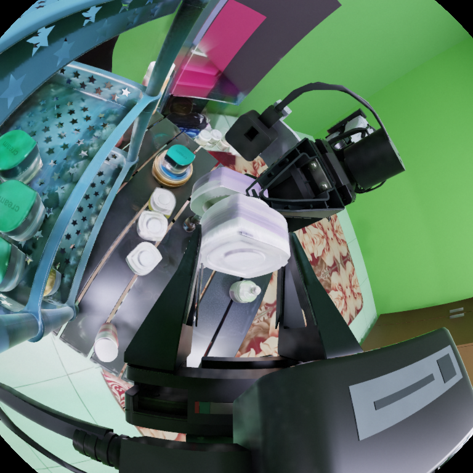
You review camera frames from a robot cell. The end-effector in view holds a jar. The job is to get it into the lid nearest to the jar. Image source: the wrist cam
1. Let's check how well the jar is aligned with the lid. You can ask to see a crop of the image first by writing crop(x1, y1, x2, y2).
crop(190, 150, 330, 290)
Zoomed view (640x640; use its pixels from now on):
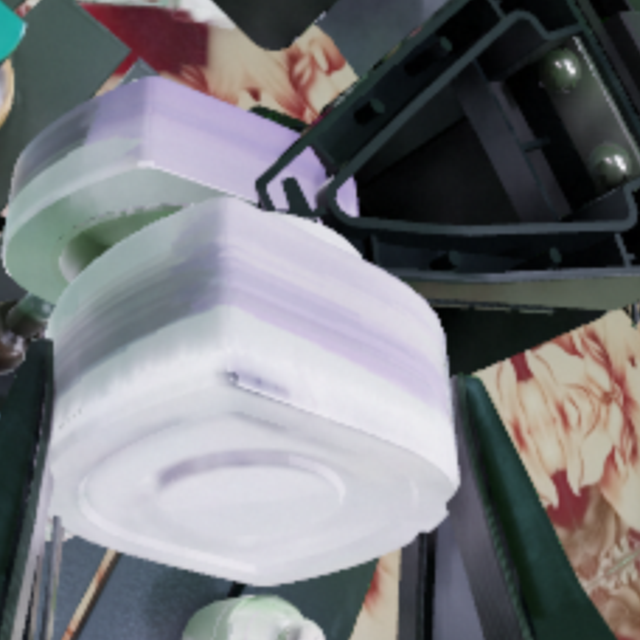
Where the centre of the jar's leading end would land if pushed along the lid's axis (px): [246, 248]
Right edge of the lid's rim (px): [306, 273]
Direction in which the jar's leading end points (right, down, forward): [0.00, -0.86, 0.51]
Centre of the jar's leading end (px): [246, 293]
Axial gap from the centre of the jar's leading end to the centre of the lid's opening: 0.0072 m
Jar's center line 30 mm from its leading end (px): [249, 484]
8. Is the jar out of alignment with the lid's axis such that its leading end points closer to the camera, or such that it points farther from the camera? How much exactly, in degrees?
Farther, 13 degrees
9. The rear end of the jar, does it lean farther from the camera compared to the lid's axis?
No
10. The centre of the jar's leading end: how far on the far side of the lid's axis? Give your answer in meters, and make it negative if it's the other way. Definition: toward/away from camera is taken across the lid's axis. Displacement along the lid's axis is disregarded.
-0.0083
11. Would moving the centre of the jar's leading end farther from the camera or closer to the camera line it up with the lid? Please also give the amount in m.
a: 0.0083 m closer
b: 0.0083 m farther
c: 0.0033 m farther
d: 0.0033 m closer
b
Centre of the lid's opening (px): [182, 271]
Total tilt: 13 degrees
